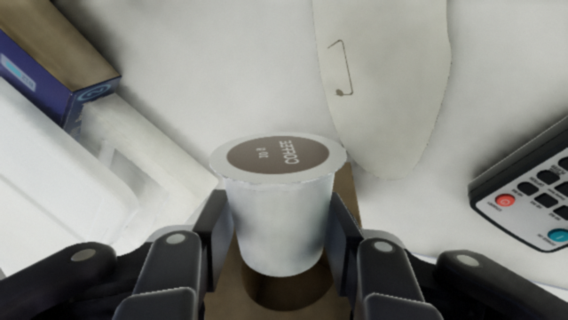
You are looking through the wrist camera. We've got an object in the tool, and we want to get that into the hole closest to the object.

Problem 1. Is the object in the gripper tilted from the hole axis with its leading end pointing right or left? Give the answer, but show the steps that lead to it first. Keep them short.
Leading end at (281, 244)
30 mm back along its center line: (279, 185)
If it were straight, that would be at (267, 192)
The difference has a component of 13.0 px right
At about 2.54 px/mm, that's 13.0 / 2.54 = 5.1 mm
Its back end leans asin(5.1 / 30) = 10° that way, so its leading end points left
So: Left
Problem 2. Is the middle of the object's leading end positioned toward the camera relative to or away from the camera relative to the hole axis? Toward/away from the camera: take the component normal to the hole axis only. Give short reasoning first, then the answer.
Leading end at (281, 244), hole at (288, 261)
Gap along the axis ≈ 5.1 mm
Pushed straight in, it lands at (283, 252)
Its miss has a component of 10.5 px away from the camera
Scale that way ≈ 1.84 px/mm
Offset = 10.5 / 1.84 = 5.7 mm
So: Away
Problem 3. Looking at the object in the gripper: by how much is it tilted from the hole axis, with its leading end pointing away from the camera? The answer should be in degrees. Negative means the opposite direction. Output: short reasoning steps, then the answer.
Leading end at (281, 244)
30 mm back along its center line: (279, 185)
If it were straight, that would be at (267, 192)
The difference has a component of 4.6 px away from the camera
At about 1.5 px/mm, that's 4.6 / 1.5 = 3.1 mm
Its back end leans asin(3.1 / 30) = 6° that way, so its leading end points toward the camera
So: -6
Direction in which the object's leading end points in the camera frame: [0.03, 0.92, 0.39]
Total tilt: 11°
